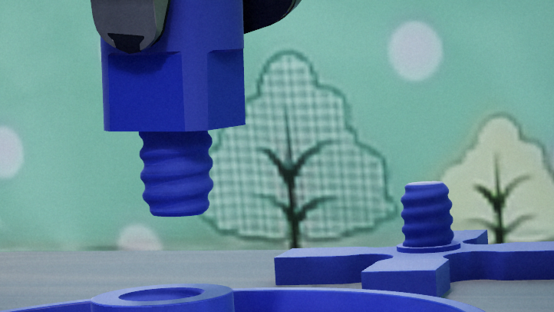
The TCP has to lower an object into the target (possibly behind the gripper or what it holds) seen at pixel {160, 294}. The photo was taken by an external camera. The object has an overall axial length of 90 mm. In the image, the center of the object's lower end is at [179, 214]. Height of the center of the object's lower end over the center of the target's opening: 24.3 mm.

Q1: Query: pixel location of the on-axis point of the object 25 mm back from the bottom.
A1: [176, 131]

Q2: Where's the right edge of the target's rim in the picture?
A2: [203, 291]

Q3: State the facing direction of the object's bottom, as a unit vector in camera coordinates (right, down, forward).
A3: [0.03, 1.00, 0.08]

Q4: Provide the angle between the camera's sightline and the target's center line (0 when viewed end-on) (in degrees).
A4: 82

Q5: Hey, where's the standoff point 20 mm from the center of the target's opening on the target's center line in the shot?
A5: [156, 228]

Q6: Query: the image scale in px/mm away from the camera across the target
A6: 0.5

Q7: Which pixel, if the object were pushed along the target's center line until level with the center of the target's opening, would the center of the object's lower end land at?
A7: [184, 293]

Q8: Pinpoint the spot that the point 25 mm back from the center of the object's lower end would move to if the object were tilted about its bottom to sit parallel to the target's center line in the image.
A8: [173, 131]

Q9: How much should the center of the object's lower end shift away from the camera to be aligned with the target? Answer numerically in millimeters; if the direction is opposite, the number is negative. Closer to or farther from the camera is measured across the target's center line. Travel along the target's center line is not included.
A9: 2.8

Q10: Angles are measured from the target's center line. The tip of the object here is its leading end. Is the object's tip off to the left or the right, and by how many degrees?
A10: The left, 2°
